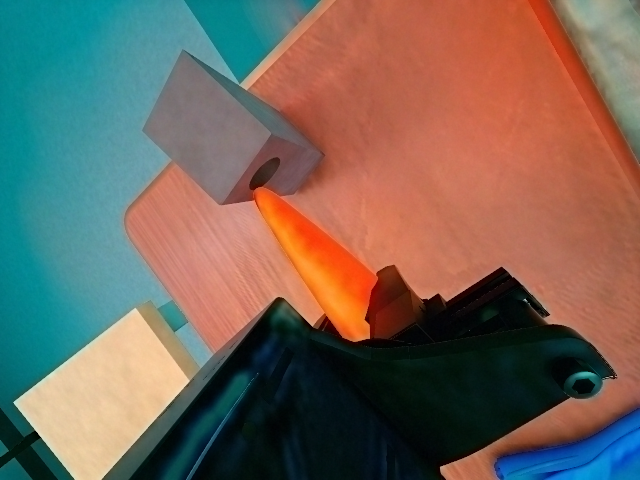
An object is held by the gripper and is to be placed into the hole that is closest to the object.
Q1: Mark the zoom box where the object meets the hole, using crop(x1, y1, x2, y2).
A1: crop(200, 120, 370, 290)
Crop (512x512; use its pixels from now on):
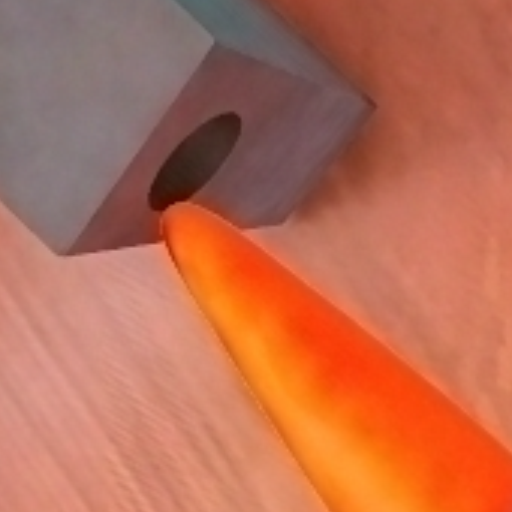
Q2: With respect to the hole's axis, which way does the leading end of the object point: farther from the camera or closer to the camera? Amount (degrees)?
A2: 0°
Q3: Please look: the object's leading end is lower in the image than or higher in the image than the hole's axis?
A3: lower
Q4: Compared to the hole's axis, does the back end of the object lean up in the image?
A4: no
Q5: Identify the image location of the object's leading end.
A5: (169, 208)
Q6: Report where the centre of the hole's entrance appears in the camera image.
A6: (196, 163)
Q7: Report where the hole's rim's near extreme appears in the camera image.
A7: (179, 144)
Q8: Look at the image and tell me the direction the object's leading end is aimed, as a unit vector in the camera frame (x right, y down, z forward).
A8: [-0.67, -0.74, 0.04]
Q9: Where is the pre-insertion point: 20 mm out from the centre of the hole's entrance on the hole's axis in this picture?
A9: (294, 257)
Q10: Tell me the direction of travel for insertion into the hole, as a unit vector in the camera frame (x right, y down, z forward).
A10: [-0.72, -0.69, 0.03]
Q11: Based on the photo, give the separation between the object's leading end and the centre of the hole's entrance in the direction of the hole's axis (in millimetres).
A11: 2.1 mm
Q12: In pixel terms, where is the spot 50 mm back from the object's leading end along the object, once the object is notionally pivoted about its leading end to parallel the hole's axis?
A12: (420, 449)
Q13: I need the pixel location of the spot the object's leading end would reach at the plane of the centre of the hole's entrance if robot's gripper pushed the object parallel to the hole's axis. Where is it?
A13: (158, 198)
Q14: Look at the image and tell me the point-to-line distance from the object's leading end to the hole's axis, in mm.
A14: 7.5 mm
